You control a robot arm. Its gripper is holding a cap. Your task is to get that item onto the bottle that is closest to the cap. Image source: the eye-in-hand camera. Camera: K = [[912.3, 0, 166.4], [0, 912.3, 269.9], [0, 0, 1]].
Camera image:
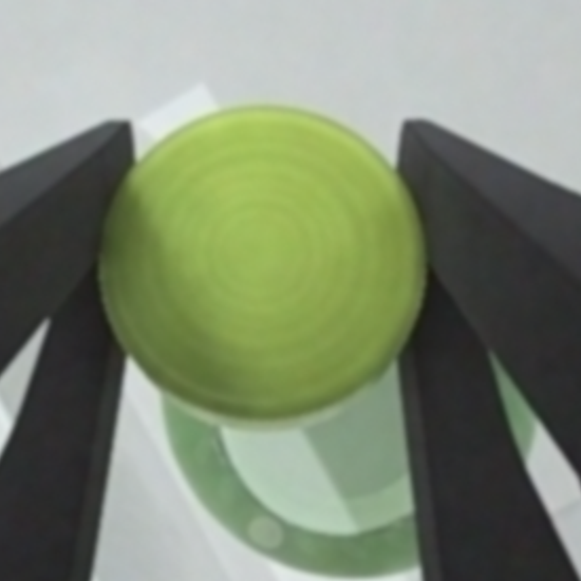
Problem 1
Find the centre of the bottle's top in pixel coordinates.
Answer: x=334, y=423

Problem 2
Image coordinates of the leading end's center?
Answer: x=261, y=281

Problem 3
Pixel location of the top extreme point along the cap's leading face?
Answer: x=261, y=141

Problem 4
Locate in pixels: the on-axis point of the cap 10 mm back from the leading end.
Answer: x=259, y=257

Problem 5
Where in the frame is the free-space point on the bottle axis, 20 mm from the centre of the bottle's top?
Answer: x=327, y=449

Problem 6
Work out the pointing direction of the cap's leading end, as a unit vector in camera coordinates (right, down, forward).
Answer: [0.12, 0.23, 0.96]

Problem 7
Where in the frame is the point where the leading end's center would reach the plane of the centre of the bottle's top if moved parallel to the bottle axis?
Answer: x=276, y=285

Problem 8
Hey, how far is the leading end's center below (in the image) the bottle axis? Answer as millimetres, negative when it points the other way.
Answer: -16.2

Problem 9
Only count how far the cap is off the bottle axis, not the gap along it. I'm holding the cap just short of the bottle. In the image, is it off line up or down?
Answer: up

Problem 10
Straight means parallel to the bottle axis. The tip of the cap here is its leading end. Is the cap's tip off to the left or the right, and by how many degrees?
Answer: The left, 5°

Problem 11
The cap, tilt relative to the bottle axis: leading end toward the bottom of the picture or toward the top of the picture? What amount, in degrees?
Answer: Down, 11°

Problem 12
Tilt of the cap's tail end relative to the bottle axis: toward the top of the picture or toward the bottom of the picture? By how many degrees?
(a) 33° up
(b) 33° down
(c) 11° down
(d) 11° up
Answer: d
